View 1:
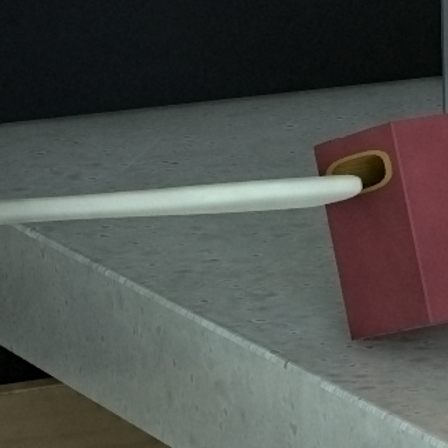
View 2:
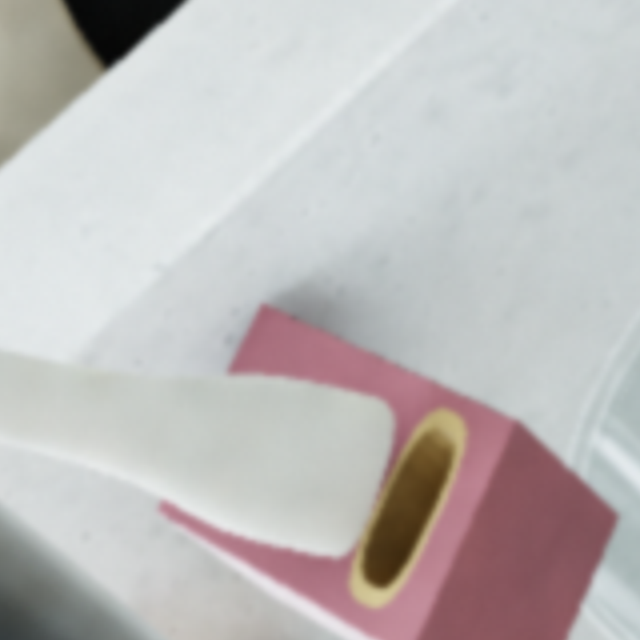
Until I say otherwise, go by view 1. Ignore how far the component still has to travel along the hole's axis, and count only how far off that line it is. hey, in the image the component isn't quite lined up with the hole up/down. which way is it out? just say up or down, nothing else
down

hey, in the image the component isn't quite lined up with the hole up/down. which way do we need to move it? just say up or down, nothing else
up

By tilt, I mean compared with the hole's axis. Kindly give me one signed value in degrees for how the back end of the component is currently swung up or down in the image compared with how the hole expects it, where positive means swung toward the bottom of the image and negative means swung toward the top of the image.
-4°

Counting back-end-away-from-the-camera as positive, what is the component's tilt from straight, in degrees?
-14 degrees
